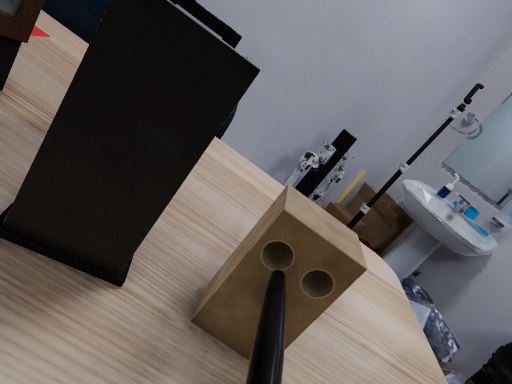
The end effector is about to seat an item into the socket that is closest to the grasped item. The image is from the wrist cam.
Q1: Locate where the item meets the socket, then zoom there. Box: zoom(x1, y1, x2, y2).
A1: zoom(220, 220, 320, 320)
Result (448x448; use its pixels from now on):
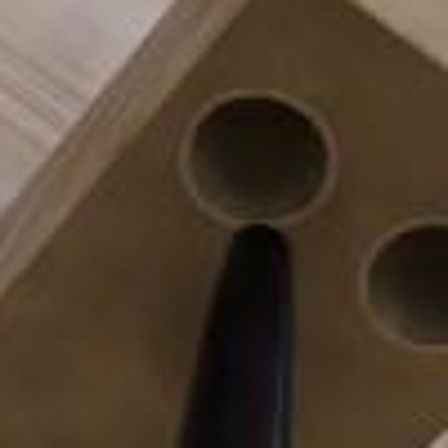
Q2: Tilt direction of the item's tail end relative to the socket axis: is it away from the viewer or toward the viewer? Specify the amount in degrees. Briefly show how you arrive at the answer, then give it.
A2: If it were straight, the item would be seen about 33° from end-on
It's seen about 32° from end-on
Its tail end leans 33 - 32 = 1° toward the viewer, so its leading end points away from the viewer
Answer: 1° toward
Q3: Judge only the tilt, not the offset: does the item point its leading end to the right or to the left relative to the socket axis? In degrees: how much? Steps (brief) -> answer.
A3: Leading end at x=260, y=244
20 mm back along its center line: x=245, y=356
If it were straight, that would be at x=244, y=357
The difference has a component of 0.1 px to the right
At about 10.34 px/mm, that's 0.1 / 10.34 = 0.0 mm
Its tail end leans asin(0.0 / 20) = 0° that way
Answer: 0°
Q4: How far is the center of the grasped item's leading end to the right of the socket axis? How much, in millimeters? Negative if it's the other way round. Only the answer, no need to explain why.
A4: 1.7
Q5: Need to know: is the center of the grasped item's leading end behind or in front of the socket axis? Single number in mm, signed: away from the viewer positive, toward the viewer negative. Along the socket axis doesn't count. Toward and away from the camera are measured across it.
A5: 6.6
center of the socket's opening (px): x=257, y=160
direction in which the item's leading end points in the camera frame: [0.13, -0.33, 0.94]
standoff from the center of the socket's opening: 6.3 mm
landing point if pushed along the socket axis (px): x=264, y=213
